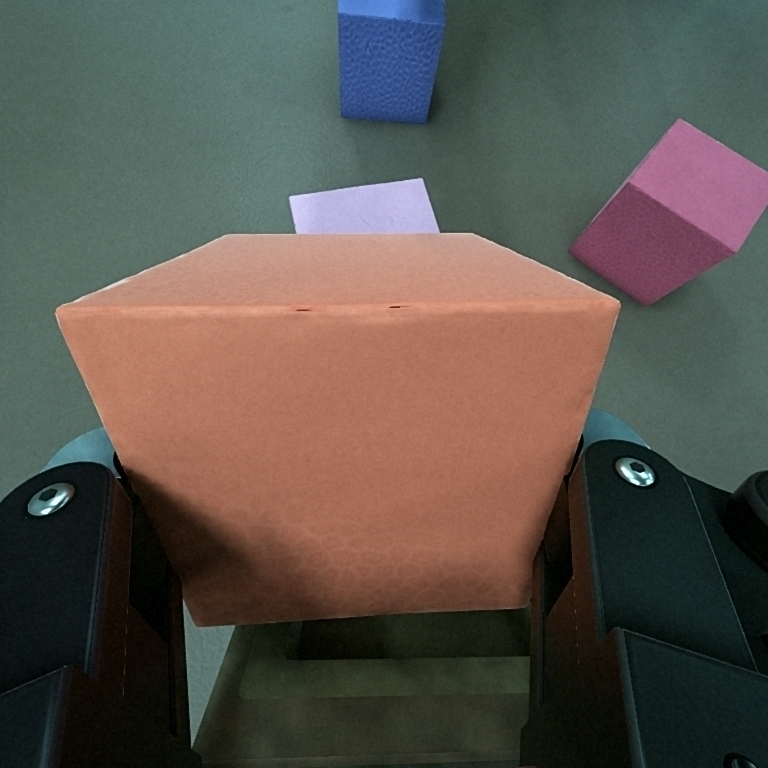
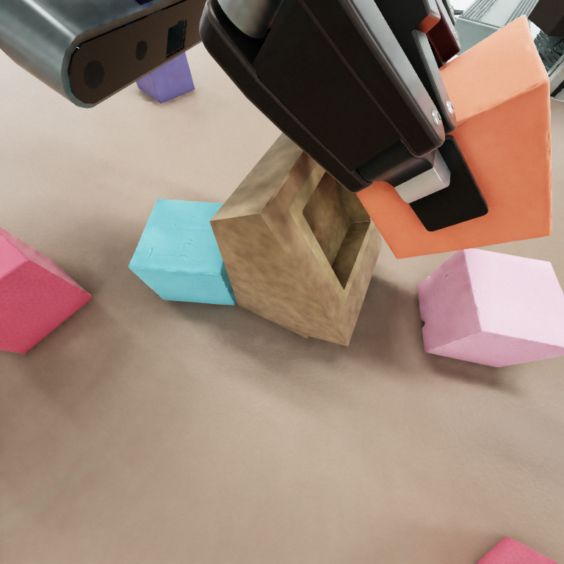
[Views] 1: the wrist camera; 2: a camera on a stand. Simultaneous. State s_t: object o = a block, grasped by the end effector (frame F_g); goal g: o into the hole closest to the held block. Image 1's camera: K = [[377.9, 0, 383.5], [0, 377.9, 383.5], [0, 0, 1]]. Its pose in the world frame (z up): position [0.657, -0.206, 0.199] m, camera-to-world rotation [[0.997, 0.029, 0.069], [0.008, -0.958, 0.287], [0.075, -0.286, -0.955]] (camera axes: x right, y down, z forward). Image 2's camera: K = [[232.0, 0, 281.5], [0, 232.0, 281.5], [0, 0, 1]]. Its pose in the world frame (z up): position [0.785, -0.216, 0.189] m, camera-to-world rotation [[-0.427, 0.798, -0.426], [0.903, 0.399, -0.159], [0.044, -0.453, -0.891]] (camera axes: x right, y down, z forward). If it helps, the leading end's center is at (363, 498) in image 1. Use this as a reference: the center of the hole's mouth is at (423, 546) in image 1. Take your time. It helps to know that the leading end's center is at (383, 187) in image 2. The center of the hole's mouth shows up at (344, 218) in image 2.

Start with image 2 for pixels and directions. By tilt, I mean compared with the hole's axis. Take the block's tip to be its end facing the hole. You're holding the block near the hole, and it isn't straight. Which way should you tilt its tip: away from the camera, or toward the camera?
toward
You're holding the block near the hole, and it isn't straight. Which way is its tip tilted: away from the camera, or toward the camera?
away
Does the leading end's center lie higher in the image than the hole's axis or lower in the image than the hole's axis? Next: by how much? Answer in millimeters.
14.1 mm higher
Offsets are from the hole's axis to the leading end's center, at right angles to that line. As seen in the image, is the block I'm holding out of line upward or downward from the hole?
upward
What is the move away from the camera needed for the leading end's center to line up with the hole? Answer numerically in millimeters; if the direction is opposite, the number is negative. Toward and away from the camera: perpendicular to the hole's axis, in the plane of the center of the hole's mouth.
-11.8
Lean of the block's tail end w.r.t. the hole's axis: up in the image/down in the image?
Up
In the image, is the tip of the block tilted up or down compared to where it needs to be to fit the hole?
down
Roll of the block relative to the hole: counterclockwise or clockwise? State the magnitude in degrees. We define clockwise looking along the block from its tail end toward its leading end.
1 degree counterclockwise
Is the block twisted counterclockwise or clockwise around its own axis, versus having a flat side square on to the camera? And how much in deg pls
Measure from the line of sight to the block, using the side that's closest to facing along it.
30 degrees counterclockwise
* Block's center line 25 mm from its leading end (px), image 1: (360, 417)
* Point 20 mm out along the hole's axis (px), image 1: (429, 485)
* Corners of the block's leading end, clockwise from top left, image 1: (265, 431), (456, 424), (528, 610), (193, 631)
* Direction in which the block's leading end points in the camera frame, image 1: [0.00, 0.87, 0.49]
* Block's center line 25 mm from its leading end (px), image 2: (434, 168)
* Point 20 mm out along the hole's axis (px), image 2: (379, 214)
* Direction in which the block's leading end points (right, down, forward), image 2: [-0.68, 0.09, 0.72]
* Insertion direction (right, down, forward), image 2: [-0.77, -0.08, 0.63]
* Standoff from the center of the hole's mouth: 19.0 mm
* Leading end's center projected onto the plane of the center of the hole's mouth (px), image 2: (351, 192)
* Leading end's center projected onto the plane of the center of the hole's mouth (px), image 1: (361, 558)
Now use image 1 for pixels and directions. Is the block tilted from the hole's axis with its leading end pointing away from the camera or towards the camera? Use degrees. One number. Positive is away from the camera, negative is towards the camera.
12
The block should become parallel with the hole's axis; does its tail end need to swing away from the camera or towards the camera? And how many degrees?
12 degrees away
